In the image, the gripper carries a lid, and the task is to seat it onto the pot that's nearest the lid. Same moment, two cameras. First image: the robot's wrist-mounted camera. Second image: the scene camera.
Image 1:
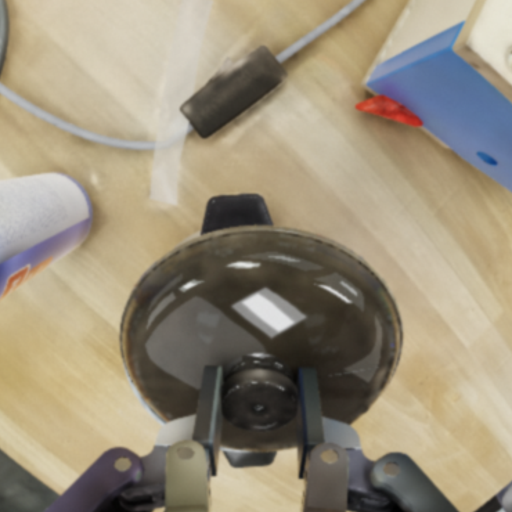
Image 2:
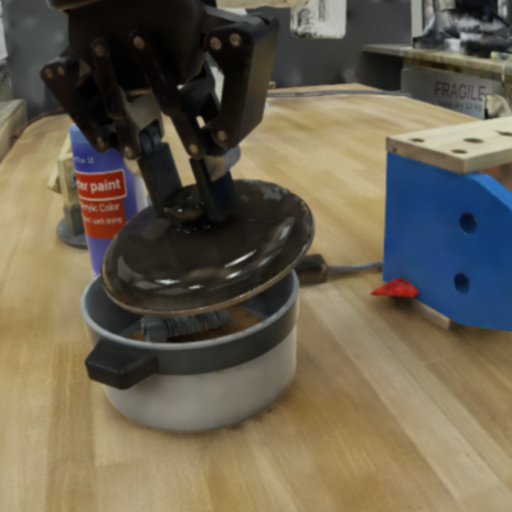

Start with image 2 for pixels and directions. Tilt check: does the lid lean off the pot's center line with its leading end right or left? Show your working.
Leading end at x=206, y=245
30 mm back along its center line: x=191, y=199
If it were straight, that would be at x=201, y=194
The difference has a component of 10.9 px left
At about 1.84 px/mm, that's 10.9 / 1.84 = 5.9 mm
Its rear end leans asin(5.9 / 30) = 11° that way, so its leading end points right
Answer: Right
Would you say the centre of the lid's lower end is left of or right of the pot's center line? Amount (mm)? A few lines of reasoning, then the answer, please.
Leading end at x=206, y=245, pot at x=188, y=284
Gap along the axis ≈ 20.5 mm
Pushed straight on, it lands at x=209, y=277
Its miss has a component of 21.6 px right
Scale that way ≈ 1.74 px/mm
Offset = 21.6 / 1.74 = 12.4 mm
Answer: Right, 12.4 mm
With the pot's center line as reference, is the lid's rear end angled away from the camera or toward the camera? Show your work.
If it were straight, the lid would be seen about 67° from end-on
It's seen about 60° from end-on
Its rear end leans 67 - 60 = 7° toward the camera, so its leading end points away from the camera
Answer: Toward
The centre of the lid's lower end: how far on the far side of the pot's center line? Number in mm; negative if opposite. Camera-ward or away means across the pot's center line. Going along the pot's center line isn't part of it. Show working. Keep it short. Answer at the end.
Image 2: leading end at x=206, y=245, pot at x=188, y=284
Image 1: leading end at x=261, y=355, pot at x=245, y=359
Let g be the gap along the axis, d the offset away from image 2's camera, and s the offset to the right in image 2
s ≈ 12.4 mm
In image 2 it looks 21.1 mm out along the axis: 0.89 g + 0.45 d - 0.01 s = 21.1
In image 1 it looks -0.8 mm out along the axis: 0.48 g - 0.74 d - 0.47 s = -0.8
Solving: g = 20.5 mm, d = 6.5 mm
Answer: 6.5
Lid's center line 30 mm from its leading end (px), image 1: x=260, y=406
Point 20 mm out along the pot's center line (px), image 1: x=247, y=379
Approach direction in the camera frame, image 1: [-0.02, -0.20, 0.98]
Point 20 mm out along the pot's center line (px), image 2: x=184, y=252
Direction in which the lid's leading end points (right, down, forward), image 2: [0.24, 0.82, 0.52]
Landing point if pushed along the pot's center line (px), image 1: x=258, y=336
